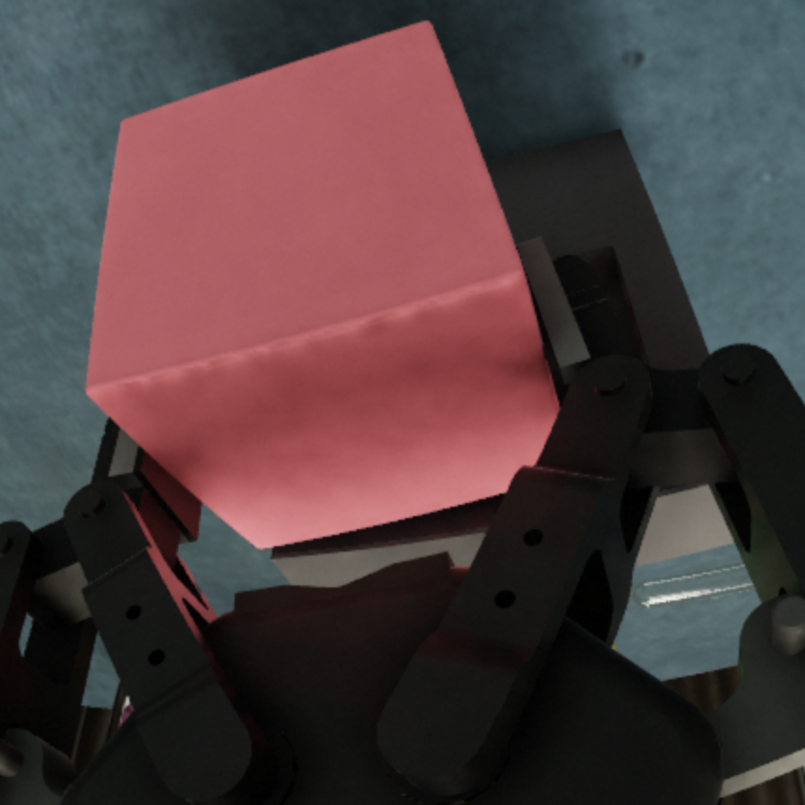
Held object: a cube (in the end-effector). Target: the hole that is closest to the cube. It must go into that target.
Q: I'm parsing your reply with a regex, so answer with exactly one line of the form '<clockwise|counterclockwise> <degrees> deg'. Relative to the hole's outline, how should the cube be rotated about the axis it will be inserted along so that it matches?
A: clockwise 6 deg

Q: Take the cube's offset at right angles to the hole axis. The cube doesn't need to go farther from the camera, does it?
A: Yes, it does.

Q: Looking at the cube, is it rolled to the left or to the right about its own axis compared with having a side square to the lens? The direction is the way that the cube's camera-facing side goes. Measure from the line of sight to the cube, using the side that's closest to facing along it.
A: left

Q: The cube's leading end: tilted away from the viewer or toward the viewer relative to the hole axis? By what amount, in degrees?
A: 11° away

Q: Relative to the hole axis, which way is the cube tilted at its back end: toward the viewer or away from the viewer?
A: toward

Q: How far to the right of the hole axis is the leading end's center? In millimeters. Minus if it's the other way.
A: -26.6

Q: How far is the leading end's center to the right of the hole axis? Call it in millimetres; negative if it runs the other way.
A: -26.6
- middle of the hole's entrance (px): (498, 362)
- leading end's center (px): (389, 387)
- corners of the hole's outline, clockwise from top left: (367, 298), (613, 242), (671, 442), (353, 503)
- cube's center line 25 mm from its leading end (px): (357, 329)
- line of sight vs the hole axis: 44°
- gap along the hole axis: 9.4 mm
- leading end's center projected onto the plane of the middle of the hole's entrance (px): (400, 411)
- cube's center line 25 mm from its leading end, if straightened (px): (355, 313)
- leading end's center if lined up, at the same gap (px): (490, 337)
